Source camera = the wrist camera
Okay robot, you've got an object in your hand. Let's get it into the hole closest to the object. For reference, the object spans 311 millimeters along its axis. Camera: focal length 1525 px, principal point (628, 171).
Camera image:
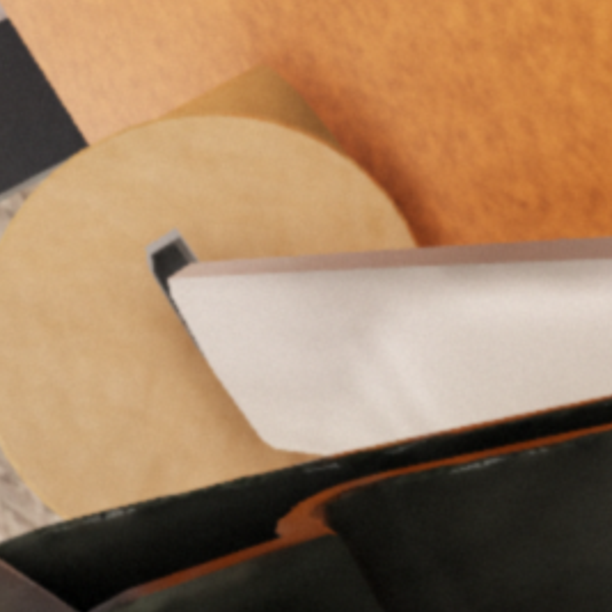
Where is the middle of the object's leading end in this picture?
(228, 360)
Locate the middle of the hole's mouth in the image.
(218, 333)
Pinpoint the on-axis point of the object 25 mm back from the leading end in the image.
(319, 366)
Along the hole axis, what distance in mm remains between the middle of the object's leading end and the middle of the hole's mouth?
Hard to tell when looking along the axis: about 9 to 33 mm. A look from the side would help.
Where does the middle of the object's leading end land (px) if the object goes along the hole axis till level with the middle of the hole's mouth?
(216, 359)
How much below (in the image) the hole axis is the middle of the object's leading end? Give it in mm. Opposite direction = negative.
3.7
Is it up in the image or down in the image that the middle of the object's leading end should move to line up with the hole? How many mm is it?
3.7 mm up
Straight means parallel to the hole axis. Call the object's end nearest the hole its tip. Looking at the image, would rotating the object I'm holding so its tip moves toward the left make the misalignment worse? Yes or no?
Yes
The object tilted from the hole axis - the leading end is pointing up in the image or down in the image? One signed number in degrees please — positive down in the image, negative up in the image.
-1
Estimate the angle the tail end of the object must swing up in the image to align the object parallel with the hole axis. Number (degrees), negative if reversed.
1
